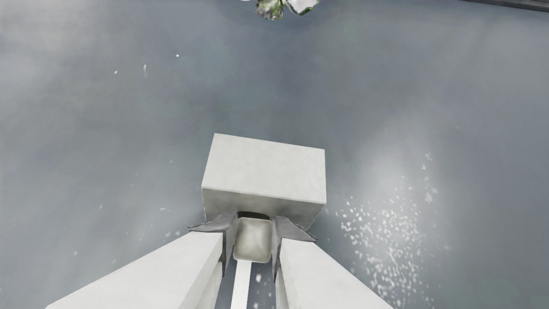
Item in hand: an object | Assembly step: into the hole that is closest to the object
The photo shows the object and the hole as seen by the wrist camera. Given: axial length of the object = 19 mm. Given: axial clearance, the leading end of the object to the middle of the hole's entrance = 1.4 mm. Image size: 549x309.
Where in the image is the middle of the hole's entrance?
(251, 217)

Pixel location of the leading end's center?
(255, 219)

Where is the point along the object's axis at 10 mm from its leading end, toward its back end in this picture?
(253, 240)

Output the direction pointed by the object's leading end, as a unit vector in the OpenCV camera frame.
[0.06, -0.84, 0.54]

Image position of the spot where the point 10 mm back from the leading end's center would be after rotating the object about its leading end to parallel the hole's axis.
(253, 240)

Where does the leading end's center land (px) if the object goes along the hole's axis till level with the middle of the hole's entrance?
(255, 217)

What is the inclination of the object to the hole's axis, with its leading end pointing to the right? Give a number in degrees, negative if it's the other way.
-0.8

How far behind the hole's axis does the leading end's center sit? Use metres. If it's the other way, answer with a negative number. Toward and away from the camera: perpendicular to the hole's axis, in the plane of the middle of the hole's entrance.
-0.0003
